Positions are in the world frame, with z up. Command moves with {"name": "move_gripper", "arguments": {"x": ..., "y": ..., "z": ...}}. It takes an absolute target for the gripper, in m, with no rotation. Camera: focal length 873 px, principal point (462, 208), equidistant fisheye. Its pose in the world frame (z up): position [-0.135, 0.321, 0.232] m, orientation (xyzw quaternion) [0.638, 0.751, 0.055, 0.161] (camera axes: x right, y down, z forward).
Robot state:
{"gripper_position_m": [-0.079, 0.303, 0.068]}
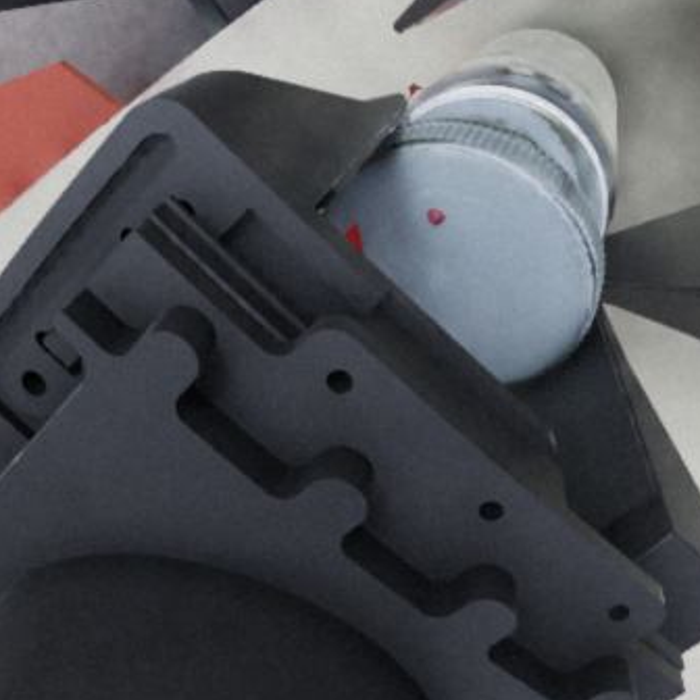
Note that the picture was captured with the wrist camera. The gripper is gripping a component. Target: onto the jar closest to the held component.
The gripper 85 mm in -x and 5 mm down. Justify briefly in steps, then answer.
Now at [-0.079, 0.303, 0.068]
Move by [-0.085, 0.000, -0.005]
x: -0.079 - 0.085 = -0.164
y: 0.303 + 0.000 = 0.303
z: 0.068 - 0.005 = 0.063
=> {"name": "move_gripper", "arguments": {"x": -0.164, "y": 0.303, "z": 0.063}}
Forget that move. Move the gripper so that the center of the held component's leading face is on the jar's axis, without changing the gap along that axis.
{"name": "move_gripper", "arguments": {"x": -0.085, "y": 0.305, "z": 0.068}}
